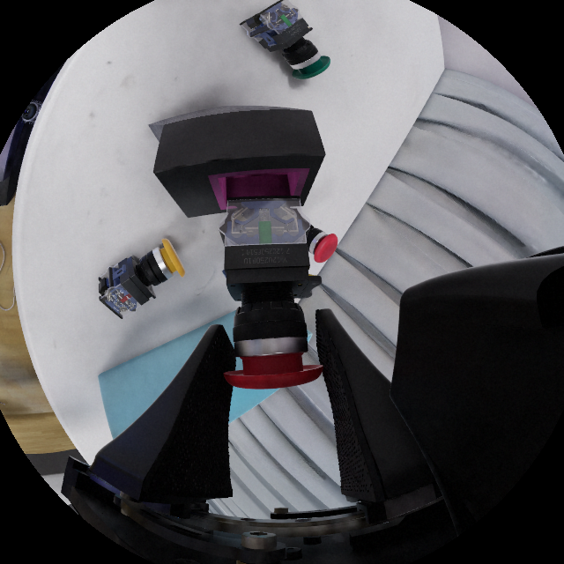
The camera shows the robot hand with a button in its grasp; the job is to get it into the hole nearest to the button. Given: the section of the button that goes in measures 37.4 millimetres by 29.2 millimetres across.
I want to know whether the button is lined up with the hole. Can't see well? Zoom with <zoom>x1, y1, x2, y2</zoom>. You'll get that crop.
<zoom>110, 150, 410, 450</zoom>
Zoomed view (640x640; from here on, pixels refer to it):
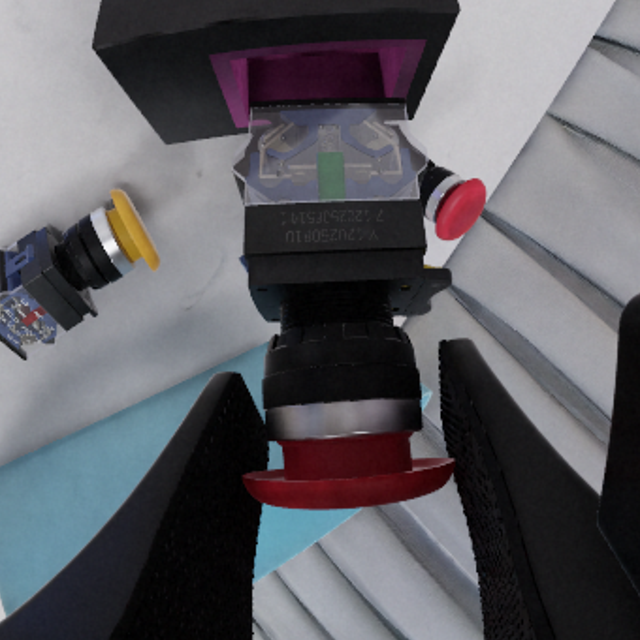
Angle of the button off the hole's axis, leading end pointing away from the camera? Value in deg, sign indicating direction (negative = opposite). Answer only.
13
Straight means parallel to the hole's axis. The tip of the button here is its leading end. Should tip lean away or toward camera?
toward
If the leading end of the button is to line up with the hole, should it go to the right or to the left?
Left
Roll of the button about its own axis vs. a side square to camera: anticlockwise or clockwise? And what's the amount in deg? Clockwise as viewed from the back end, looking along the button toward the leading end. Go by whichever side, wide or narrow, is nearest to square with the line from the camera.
2° clockwise
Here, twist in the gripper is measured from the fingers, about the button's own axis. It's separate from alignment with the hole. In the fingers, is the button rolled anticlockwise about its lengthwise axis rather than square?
No
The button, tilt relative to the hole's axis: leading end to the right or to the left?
Right
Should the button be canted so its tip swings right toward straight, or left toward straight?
Left
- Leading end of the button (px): (327, 139)
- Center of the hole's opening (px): (318, 86)
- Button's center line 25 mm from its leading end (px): (331, 237)
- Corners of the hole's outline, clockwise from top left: (229, 60), (407, 47), (387, 109), (248, 121)
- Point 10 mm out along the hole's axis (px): (321, 121)
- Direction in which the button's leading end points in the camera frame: [-0.07, -0.94, 0.32]
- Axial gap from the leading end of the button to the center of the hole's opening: 15.2 mm
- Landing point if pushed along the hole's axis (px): (322, 84)
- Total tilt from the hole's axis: 13°
